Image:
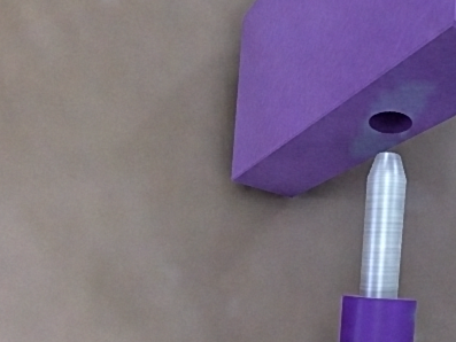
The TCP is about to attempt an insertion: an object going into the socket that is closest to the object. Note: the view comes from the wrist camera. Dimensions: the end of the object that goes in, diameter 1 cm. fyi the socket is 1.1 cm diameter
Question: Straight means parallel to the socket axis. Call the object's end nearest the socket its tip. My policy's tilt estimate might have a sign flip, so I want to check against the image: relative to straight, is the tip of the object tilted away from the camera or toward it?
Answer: The tip is tilted toward the camera.
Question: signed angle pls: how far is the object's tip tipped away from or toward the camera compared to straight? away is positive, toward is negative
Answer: -10°
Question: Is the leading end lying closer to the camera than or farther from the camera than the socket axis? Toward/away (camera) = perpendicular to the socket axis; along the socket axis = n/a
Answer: farther
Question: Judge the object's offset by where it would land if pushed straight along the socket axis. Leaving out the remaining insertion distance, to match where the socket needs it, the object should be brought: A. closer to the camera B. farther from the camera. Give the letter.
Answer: A
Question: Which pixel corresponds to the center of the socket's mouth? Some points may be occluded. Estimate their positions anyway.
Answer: (390, 123)
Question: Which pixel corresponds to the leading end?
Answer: (388, 155)
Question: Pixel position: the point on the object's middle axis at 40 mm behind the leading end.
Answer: (377, 311)
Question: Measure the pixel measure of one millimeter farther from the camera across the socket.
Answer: 2.0
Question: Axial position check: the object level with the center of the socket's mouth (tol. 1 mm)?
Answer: no
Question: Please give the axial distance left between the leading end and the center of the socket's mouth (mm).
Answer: 7.1 mm
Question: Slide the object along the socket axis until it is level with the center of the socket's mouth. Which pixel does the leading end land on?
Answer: (389, 127)
